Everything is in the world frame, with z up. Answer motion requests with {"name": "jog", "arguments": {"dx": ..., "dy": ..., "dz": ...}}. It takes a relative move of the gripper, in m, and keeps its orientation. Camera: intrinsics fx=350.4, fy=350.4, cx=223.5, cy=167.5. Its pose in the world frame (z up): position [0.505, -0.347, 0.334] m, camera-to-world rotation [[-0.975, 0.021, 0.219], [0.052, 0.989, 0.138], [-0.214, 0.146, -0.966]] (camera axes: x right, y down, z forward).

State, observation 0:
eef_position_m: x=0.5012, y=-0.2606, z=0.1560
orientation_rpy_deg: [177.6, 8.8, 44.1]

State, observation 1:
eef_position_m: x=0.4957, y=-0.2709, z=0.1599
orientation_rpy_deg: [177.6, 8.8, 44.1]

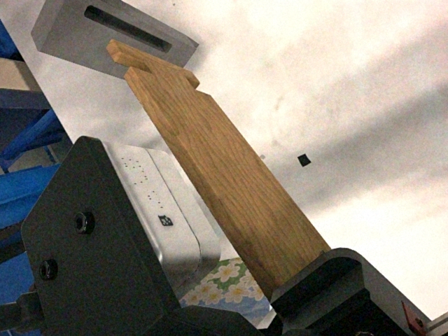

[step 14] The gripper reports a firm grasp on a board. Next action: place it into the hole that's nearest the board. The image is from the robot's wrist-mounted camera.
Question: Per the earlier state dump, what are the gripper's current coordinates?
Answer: x=0.4957, y=-0.2709, z=0.1599
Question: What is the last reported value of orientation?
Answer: [177.6, 8.8, 44.1]
